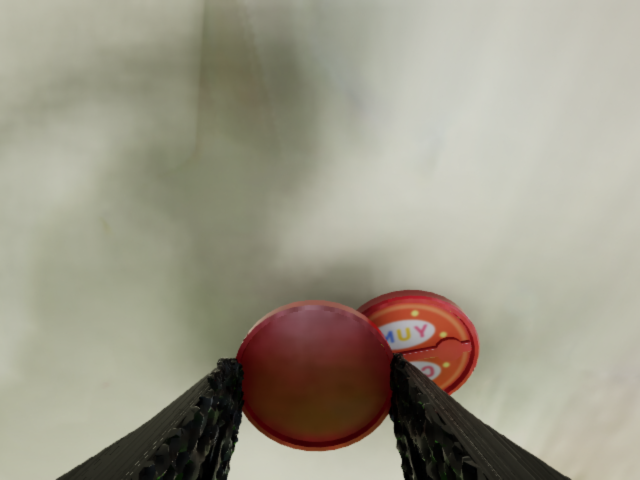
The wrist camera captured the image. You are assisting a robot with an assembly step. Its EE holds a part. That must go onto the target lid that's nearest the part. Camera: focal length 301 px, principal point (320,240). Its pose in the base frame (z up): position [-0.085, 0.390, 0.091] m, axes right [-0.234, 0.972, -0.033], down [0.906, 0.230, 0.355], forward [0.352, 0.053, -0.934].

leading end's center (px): (315,373)
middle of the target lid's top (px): (408,357)
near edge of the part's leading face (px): (301,299)
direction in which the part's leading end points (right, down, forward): [0.02, -0.20, 0.98]
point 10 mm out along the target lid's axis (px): (415,379)
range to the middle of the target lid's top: 11.9 cm
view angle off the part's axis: 36°
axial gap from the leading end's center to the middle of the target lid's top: 12 mm
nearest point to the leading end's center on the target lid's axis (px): (417,384)
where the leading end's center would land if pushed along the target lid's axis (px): (317,347)
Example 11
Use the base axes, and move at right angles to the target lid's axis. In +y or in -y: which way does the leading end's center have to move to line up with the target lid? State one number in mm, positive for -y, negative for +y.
-32
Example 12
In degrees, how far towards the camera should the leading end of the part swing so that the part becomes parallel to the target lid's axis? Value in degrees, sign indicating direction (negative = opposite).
9
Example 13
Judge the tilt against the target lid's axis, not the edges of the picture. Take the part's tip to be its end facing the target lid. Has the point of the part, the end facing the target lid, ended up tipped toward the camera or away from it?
Away from it
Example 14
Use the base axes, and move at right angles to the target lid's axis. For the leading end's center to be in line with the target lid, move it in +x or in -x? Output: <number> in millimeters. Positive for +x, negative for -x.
-4
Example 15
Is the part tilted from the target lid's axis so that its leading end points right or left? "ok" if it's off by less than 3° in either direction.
ok
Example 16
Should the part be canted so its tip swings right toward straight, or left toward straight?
Right
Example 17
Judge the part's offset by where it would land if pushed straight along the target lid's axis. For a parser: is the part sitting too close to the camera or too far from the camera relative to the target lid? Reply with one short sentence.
It is too close to the camera.
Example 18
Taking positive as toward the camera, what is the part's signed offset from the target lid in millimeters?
+9 mm
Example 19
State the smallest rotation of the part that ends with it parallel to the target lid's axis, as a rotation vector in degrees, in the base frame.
[-1, 9, 0]
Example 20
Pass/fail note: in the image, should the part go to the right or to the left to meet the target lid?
To the right
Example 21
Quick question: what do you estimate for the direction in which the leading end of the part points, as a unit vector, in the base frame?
[0.16, 0.03, -0.99]
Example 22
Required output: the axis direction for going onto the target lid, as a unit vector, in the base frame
[0.00, 0.00, -1.00]
